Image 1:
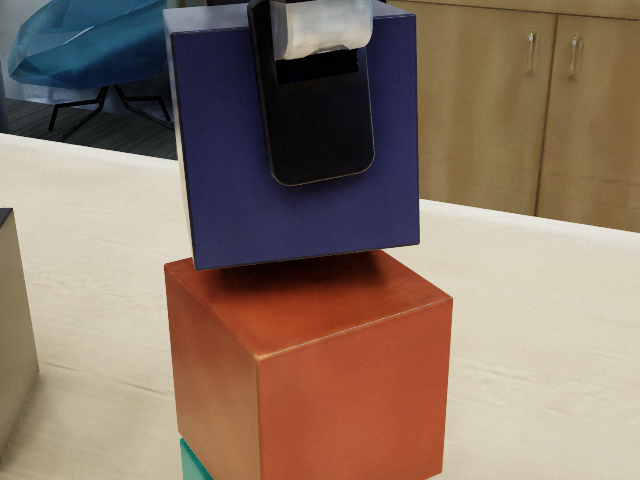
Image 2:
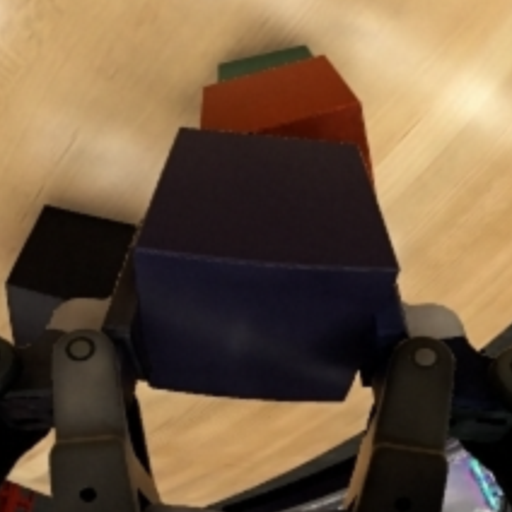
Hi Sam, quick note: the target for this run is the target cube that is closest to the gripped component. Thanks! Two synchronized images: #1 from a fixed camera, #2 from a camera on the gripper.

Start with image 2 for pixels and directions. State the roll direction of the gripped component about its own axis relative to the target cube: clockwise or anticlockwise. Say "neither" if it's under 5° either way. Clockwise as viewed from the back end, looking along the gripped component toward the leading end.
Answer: Clockwise
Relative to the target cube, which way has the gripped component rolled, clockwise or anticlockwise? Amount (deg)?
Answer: Clockwise, 20°
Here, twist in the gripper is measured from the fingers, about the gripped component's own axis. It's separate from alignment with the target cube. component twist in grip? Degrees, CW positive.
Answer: +6°
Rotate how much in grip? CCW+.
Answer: +6°
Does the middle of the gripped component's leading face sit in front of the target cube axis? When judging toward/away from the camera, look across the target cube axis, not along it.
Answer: Yes
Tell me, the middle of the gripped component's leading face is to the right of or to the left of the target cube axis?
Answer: Left
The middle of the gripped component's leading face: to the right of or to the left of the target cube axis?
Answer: Left
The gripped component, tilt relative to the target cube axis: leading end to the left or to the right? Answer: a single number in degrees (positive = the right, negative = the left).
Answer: 6
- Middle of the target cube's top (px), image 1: (303, 279)
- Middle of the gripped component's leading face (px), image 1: (292, 224)
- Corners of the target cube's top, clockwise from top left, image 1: (161, 262), (339, 218), (456, 297), (256, 359)
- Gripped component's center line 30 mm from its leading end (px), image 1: (283, 100)
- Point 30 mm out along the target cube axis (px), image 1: (302, 157)
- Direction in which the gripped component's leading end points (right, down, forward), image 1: [0.05, 0.94, 0.34]
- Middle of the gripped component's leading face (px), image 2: (260, 208)
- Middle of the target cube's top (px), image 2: (297, 192)
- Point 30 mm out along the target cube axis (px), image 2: (315, 253)
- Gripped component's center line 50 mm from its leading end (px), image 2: (255, 344)
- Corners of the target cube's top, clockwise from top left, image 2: (196, 144), (362, 100), (382, 229), (241, 267)
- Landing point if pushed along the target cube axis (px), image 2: (258, 192)
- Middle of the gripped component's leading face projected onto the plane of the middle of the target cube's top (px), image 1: (292, 256)
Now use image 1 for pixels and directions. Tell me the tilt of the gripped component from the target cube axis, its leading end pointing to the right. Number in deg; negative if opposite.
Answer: 3
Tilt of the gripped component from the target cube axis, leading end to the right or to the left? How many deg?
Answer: Right, 3°
